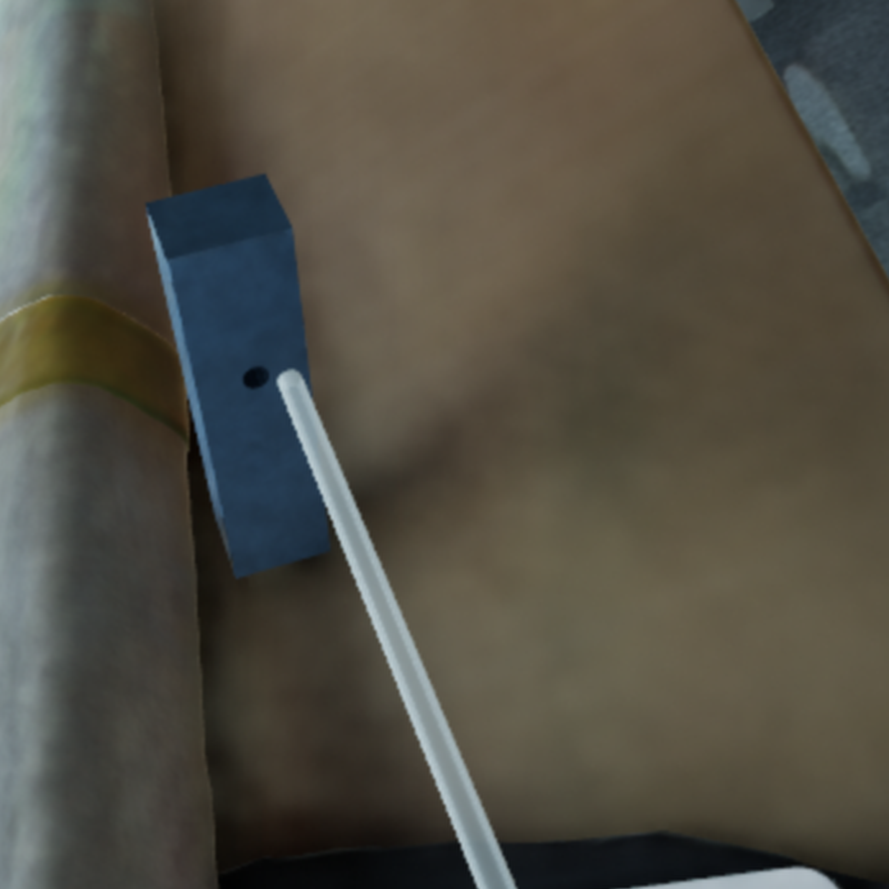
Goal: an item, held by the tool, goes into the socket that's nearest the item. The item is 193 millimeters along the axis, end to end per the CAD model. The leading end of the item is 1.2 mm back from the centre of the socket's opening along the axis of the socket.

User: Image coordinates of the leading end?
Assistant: (289, 379)
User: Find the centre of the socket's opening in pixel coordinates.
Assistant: (256, 377)
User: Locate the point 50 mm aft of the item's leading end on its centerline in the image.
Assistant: (351, 531)
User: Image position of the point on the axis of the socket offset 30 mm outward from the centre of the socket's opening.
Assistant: (291, 463)
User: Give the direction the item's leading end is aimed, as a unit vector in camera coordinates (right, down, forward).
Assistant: [-0.28, -0.71, 0.65]
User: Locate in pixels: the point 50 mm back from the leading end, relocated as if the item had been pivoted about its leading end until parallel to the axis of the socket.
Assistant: (355, 528)
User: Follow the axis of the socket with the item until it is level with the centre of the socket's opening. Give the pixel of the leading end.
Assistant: (288, 376)
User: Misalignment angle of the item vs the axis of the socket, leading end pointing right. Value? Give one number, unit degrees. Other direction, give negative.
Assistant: +1
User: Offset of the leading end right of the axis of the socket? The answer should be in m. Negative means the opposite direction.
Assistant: +0.0073
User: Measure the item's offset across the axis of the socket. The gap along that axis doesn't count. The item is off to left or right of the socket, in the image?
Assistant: Right
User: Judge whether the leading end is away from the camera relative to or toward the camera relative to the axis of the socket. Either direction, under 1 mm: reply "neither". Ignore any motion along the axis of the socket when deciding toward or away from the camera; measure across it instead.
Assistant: Away
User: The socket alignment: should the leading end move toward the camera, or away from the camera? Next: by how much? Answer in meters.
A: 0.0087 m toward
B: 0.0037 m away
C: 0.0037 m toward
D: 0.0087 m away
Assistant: C
